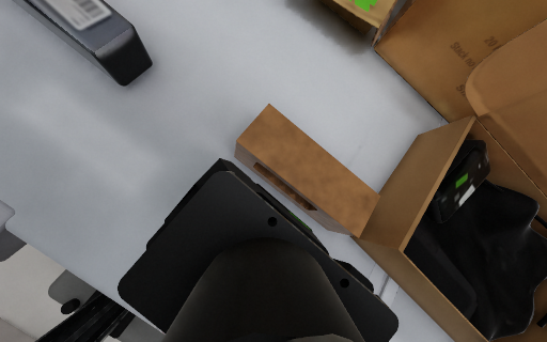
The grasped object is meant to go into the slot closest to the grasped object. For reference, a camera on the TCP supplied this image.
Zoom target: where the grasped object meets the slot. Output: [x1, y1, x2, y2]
[240, 140, 380, 280]
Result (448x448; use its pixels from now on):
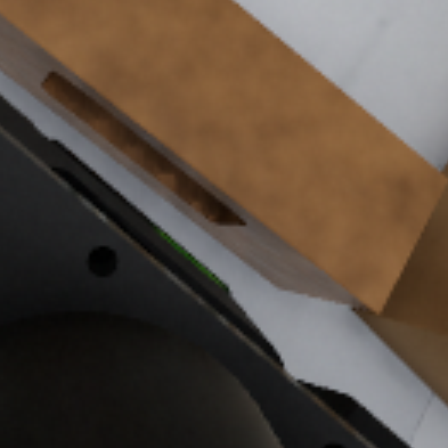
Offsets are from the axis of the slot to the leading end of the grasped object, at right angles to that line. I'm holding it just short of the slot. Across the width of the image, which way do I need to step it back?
To the left.
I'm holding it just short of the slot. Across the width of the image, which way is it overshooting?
To the right.
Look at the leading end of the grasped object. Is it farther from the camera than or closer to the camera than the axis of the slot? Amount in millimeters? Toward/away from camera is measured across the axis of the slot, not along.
Hard to tell from this view: probably between 14.0 mm closer and 4.0 mm farther. I'd look again from closer, or from another side.
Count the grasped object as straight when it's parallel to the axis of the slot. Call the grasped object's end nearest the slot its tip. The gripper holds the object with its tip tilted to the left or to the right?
The tip is tilted to the right.
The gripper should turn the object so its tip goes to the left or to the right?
So the tip goes to the left.
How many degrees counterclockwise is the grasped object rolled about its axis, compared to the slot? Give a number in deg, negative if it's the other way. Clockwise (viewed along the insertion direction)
+2
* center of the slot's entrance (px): [140, 152]
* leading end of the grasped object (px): [136, 213]
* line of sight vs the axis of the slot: 75°
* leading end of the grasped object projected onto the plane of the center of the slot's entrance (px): [167, 168]
